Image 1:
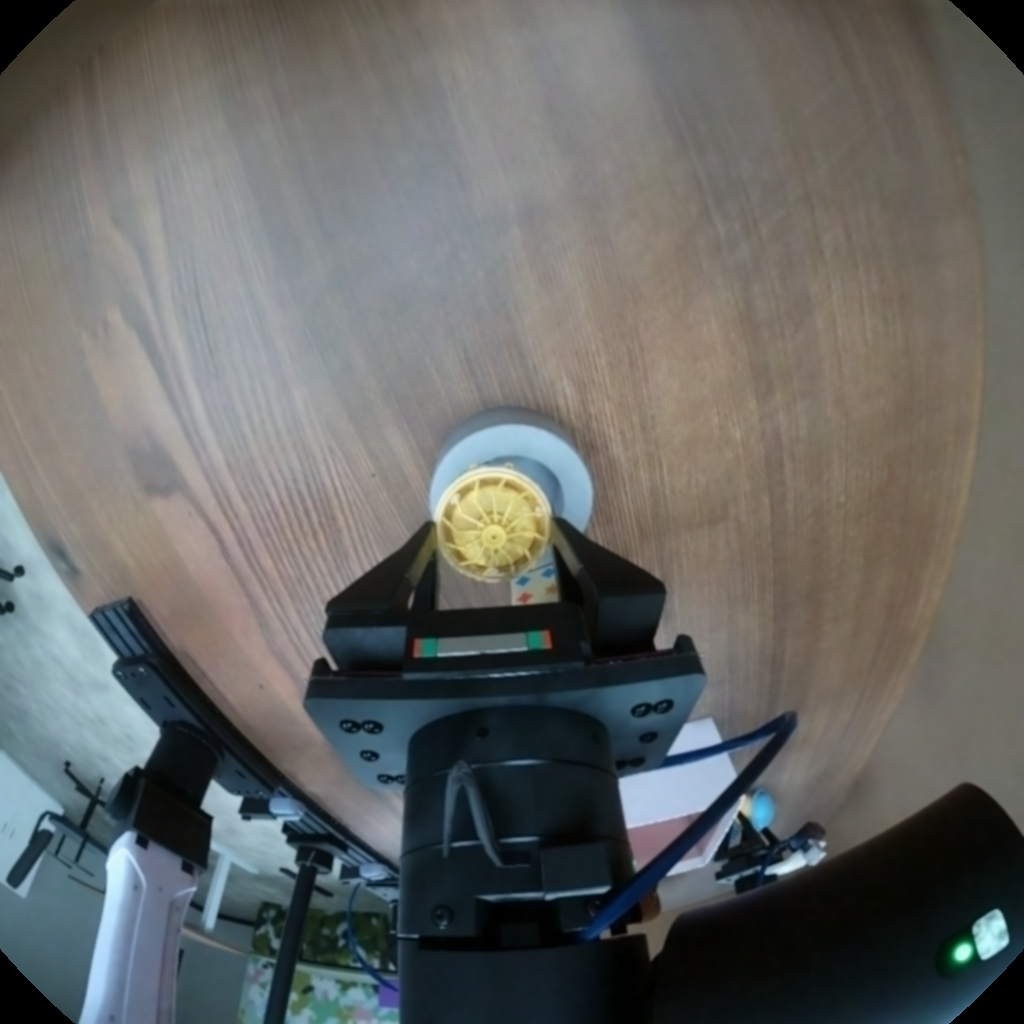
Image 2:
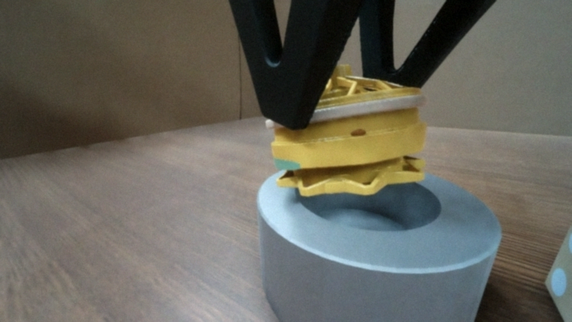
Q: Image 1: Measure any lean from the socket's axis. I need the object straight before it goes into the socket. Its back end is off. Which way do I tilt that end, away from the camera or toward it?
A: Away from the camera.

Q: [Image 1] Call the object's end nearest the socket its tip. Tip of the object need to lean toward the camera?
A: Yes

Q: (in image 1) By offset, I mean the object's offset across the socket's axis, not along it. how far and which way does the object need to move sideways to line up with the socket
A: 9.2 mm right

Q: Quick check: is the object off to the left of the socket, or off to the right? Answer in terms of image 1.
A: It's off to the left.

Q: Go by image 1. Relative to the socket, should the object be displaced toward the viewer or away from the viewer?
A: Away from the viewer
